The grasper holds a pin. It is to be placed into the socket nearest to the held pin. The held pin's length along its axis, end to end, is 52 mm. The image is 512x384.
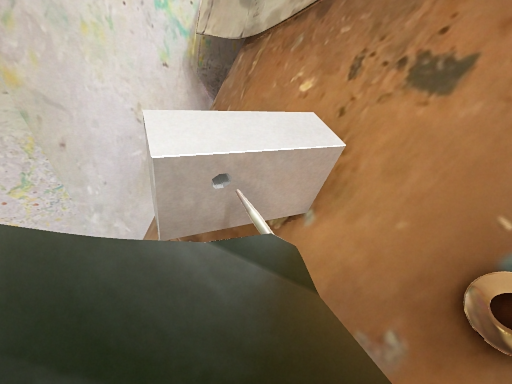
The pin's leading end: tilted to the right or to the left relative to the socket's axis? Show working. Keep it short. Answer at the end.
Leading end at (236, 189)
20 mm back along its center line: (261, 225)
If it were straight, that would be at (252, 225)
The difference has a component of 8.6 px to the right
At about 2.44 px/mm, that's 8.6 / 2.44 = 3.5 mm
Its rear end leans asin(3.5 / 20) = 10° that way, so its leading end points to the left
Answer: Left

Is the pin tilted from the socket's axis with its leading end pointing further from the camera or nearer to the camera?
Nearer

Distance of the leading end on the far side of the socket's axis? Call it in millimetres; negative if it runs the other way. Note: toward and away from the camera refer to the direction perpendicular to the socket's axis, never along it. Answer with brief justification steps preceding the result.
Leading end at (236, 189), socket at (221, 181)
Gap along the axis ≈ 4.3 mm
Pushed straight in, it lands at (233, 182)
Its miss has a component of 6.3 px further from the camera
Scale that way ≈ 1.48 px/mm
Offset = 6.3 / 1.48 = 4.3 mm
Answer: 4.3
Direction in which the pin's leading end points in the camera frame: [-0.56, -0.77, 0.31]
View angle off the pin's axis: 69 deg
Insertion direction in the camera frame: [-0.37, -0.71, 0.59]
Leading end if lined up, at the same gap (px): (224, 187)
